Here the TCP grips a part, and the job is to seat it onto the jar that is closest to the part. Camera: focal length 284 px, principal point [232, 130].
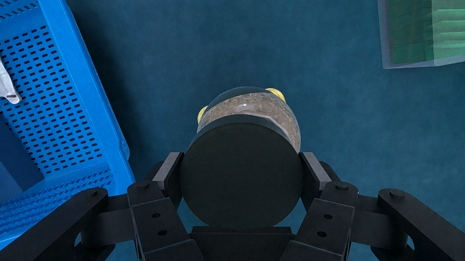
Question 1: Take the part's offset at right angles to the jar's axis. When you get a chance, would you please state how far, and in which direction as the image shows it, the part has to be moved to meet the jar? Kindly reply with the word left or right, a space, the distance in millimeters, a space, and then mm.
right 6 mm
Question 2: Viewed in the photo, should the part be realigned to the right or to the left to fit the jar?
Right
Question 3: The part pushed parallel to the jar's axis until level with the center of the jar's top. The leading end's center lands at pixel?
[240, 156]
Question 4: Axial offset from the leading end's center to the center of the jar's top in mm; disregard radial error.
21 mm
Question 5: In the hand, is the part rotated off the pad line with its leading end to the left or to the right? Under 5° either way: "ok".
ok
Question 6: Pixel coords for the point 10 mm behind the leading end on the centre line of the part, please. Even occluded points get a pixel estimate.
[241, 174]
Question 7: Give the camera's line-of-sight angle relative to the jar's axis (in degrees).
16
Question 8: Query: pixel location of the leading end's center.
[240, 166]
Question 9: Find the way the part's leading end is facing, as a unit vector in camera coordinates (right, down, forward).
[0.02, -0.30, 0.95]
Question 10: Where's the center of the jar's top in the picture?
[250, 155]
